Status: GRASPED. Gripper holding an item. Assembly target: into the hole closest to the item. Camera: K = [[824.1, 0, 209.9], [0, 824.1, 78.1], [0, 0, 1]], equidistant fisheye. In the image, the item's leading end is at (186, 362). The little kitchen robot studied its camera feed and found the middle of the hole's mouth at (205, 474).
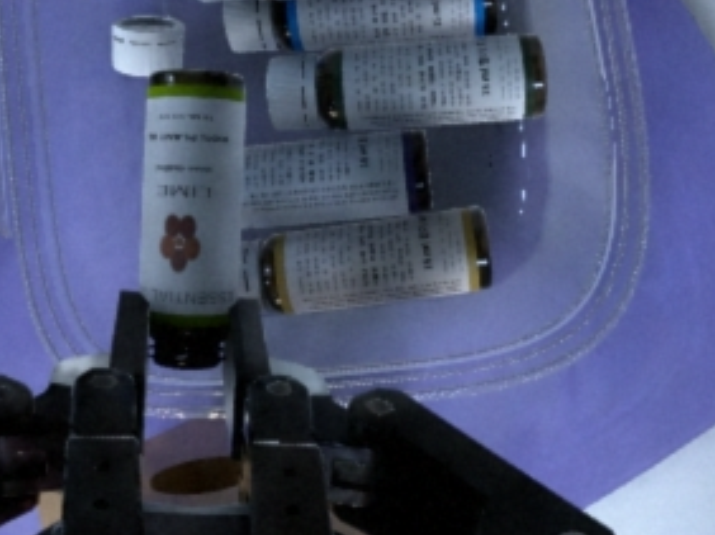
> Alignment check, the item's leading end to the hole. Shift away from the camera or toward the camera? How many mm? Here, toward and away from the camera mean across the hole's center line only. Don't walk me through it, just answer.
Toward, 4.1 mm

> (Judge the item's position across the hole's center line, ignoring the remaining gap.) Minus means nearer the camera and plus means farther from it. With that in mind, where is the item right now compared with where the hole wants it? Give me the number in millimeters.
+4.1 mm

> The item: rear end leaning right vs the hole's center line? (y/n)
Yes

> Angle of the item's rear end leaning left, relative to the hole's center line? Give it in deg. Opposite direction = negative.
-11.0
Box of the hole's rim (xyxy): [148, 456, 261, 494]
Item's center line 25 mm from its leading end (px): (190, 261)
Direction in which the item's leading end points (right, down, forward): [-0.04, 0.99, -0.12]
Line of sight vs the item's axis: 77.2°
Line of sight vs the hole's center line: 71.6°
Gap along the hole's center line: 27.8 mm
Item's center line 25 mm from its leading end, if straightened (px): (169, 262)
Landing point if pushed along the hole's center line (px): (204, 469)
